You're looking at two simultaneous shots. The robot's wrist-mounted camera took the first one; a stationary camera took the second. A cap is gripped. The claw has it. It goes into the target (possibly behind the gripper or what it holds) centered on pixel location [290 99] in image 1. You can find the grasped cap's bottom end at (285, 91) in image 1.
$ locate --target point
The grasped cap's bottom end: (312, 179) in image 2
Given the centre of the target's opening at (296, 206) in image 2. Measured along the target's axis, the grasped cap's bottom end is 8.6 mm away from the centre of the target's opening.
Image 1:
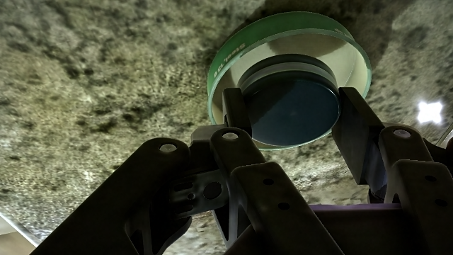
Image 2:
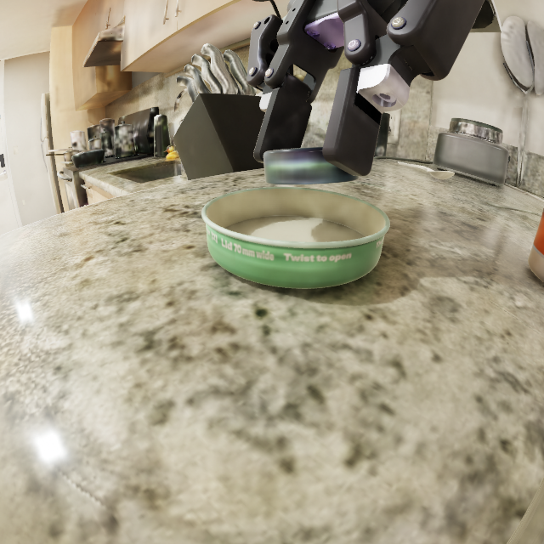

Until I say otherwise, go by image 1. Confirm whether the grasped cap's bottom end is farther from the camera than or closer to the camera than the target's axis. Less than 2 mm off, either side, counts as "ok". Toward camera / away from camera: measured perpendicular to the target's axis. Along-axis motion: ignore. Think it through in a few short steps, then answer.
Image 1: leading end at (285, 91), target at (290, 99)
Image 2: leading end at (312, 179), target at (296, 206)
Let g be the gap along the axis, d the offset away from image 1's camera, and s the offset to the right in image 1
s ≈ -0.8 mm
In image 1 it looks -3.7 mm out along the axis: 0.75 g + 0.66 d = -3.7
In image 2 it looks 12.1 mm out along the axis: 0.96 g - 0.24 d - 0.12 s = 12.1
Solving: g = 8.6 mm, d = -15.4 mm
Final answer: Closer

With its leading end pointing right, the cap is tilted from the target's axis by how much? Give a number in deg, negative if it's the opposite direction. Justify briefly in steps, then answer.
Leading end at (285, 91)
10 mm back along its center line: (288, 109)
If it were straight, that would be at (291, 109)
The difference has a component of 3.8 px left
At about 2.62 px/mm, that's 3.8 / 2.62 = 1.5 mm
Its tail end leans asin(1.5 / 10) = 9° that way, so its leading end points right
Final answer: +9

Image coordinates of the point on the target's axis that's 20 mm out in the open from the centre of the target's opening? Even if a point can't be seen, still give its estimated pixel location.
(302, 133)

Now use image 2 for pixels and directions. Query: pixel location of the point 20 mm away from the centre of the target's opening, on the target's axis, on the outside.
(298, 155)

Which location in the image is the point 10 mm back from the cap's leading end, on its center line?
(310, 156)

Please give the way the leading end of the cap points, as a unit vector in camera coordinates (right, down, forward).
[0.09, 0.91, 0.40]

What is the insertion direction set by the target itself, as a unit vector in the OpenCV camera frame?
[-0.02, 0.87, 0.49]

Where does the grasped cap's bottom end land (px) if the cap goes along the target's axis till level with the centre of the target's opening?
(311, 198)

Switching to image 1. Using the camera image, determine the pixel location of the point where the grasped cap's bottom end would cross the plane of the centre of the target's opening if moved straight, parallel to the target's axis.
(280, 76)
